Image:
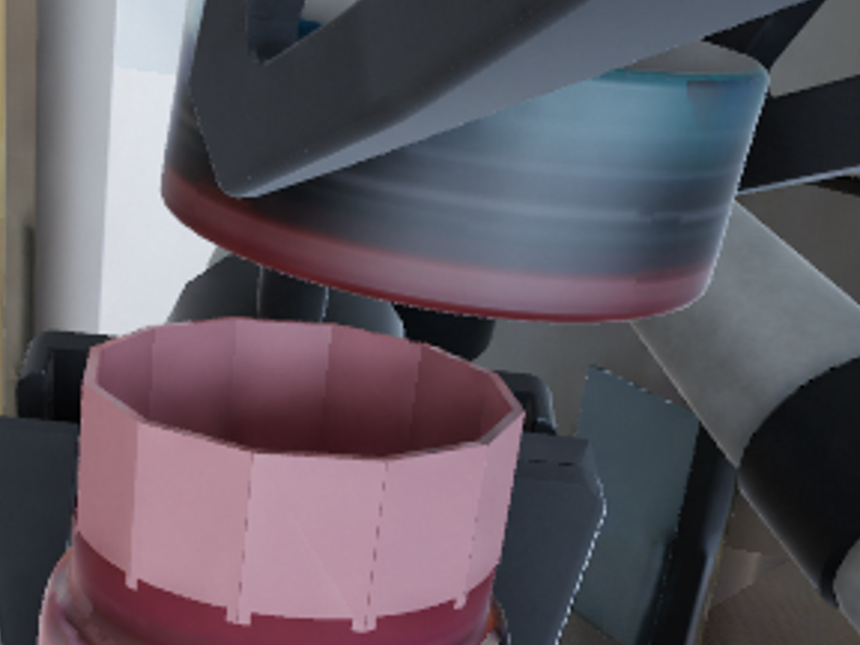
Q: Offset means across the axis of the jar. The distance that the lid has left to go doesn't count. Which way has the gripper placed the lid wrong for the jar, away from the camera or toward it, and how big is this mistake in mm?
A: Toward the camera, 7.3 mm.
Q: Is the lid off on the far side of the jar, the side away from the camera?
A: No
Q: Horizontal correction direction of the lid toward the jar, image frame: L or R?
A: L
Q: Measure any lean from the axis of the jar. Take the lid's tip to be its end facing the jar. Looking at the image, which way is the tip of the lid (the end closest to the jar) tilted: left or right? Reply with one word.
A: left
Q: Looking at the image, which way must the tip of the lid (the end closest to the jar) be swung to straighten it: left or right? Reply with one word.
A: right
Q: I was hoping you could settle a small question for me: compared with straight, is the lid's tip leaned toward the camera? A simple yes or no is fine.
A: No
